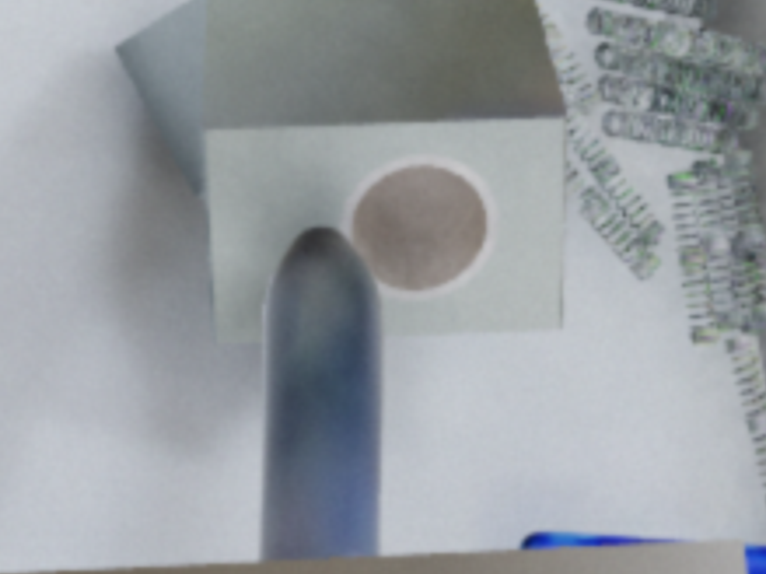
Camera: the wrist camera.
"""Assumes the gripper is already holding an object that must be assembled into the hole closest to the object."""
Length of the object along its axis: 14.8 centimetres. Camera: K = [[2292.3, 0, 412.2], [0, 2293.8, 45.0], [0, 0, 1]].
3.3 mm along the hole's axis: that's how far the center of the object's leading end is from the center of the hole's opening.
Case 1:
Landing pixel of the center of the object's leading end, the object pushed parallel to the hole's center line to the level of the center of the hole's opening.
(320, 233)
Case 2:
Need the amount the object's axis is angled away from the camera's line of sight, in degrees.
35.8 deg
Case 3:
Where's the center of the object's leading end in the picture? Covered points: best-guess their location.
(320, 248)
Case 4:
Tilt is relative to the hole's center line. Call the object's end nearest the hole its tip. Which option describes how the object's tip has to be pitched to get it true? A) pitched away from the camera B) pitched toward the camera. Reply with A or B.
A
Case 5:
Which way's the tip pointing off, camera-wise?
Toward the camera.
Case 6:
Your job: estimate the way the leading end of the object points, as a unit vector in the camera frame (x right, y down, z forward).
[-0.04, -0.51, 0.86]
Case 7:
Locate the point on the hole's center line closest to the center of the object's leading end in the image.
(420, 243)
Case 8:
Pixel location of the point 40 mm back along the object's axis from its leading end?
(324, 489)
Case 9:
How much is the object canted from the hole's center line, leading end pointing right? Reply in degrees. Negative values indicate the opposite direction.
1.5
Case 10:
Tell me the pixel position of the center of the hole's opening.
(418, 228)
